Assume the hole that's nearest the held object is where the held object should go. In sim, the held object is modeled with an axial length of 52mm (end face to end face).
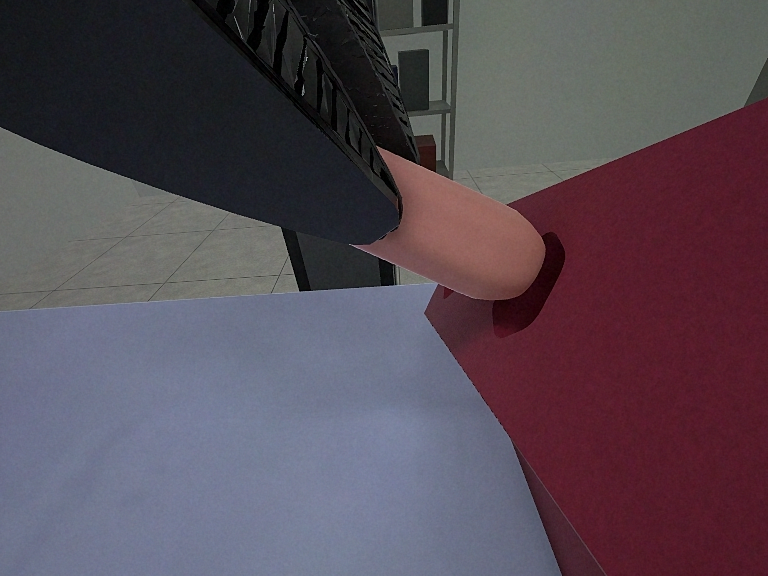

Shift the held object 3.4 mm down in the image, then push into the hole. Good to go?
Yes. It's already straight, so go ahead.
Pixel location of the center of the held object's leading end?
(526, 269)
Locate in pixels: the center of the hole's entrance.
(523, 285)
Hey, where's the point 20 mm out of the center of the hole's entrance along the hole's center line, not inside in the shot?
(443, 247)
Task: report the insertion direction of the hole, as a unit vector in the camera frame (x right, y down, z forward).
[0.91, 0.42, 0.04]
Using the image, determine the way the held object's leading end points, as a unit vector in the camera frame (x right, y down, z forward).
[0.92, 0.40, 0.04]
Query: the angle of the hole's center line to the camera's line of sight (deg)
67 degrees
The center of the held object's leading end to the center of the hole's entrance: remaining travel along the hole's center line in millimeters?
1.8 mm
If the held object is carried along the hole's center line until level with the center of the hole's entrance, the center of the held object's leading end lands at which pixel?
(534, 273)
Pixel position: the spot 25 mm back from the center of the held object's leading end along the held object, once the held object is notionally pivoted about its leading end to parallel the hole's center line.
(423, 220)
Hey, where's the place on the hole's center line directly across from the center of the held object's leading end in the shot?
(516, 282)
